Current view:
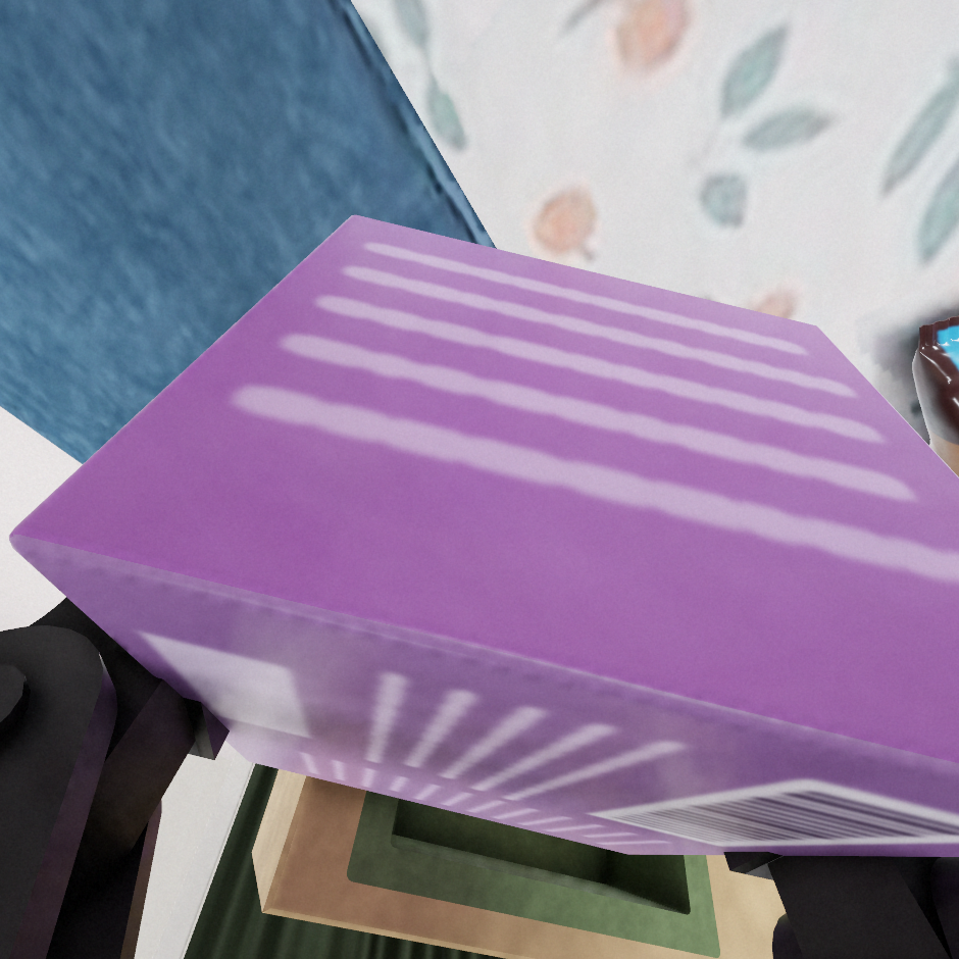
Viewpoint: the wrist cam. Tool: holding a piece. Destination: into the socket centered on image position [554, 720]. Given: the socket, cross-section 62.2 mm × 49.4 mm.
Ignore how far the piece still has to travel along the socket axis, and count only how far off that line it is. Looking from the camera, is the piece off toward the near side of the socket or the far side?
Near side
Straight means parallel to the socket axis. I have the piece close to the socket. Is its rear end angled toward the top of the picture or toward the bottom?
Top
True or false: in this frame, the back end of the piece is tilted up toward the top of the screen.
True
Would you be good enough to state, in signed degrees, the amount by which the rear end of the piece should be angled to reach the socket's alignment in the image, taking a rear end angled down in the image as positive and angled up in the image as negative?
+11°
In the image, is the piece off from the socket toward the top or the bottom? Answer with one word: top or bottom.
top
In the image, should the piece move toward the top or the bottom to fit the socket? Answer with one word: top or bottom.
bottom
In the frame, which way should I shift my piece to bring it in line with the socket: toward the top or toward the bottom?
bottom
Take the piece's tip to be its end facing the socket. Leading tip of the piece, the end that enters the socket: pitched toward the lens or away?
Away
